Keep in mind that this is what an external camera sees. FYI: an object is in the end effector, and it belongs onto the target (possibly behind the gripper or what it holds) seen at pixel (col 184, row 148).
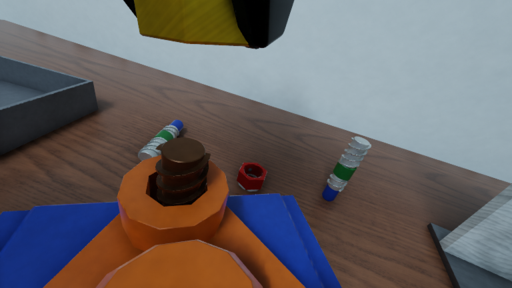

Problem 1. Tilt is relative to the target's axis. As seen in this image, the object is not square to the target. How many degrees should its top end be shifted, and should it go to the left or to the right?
8 degrees, to the right
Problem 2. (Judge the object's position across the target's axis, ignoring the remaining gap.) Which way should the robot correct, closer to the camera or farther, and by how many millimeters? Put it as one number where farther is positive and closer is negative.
-1.7 mm
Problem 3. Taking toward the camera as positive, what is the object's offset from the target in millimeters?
-1.7 mm
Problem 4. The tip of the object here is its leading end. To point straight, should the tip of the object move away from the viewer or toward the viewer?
away
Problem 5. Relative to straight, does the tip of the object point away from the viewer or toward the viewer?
toward
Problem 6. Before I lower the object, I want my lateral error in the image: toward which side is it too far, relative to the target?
The right.
